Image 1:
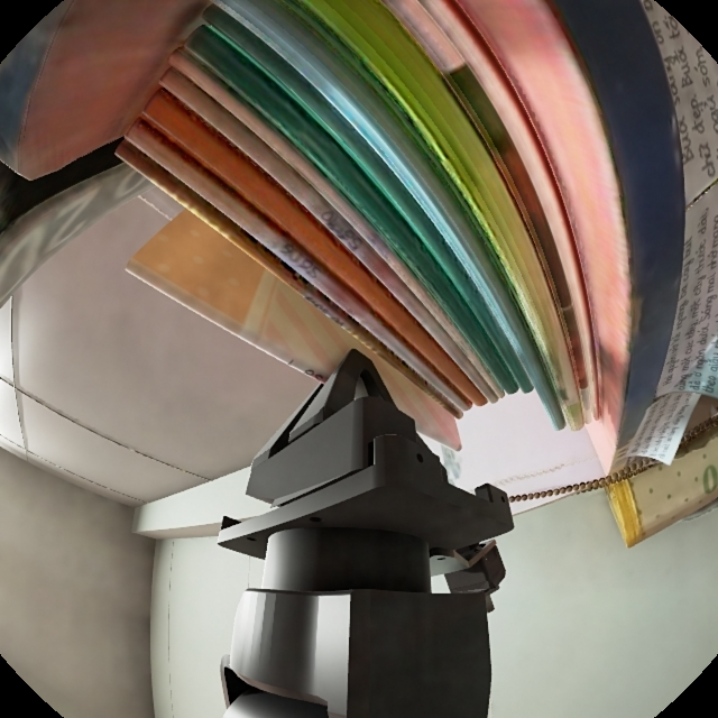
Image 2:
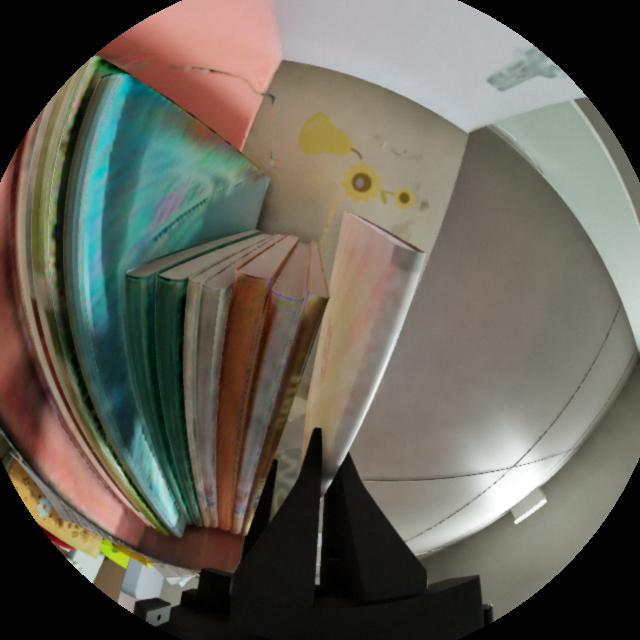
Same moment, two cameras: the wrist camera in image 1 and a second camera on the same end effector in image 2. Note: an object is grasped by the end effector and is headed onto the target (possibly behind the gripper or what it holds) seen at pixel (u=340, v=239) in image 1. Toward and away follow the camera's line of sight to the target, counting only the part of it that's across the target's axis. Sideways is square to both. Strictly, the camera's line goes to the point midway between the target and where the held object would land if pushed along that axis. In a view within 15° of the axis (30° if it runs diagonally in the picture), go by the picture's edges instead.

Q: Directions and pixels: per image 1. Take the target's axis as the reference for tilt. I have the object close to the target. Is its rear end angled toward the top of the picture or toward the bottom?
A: Bottom
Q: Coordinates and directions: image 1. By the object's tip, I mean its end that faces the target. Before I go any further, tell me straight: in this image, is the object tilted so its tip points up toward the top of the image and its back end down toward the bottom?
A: Yes
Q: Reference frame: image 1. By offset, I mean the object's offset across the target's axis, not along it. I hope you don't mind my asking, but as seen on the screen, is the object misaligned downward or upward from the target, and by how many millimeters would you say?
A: Downward, 26.0 mm
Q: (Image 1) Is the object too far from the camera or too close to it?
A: Too far from the camera, by 9.2 mm.
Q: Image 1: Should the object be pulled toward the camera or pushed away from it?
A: pulled
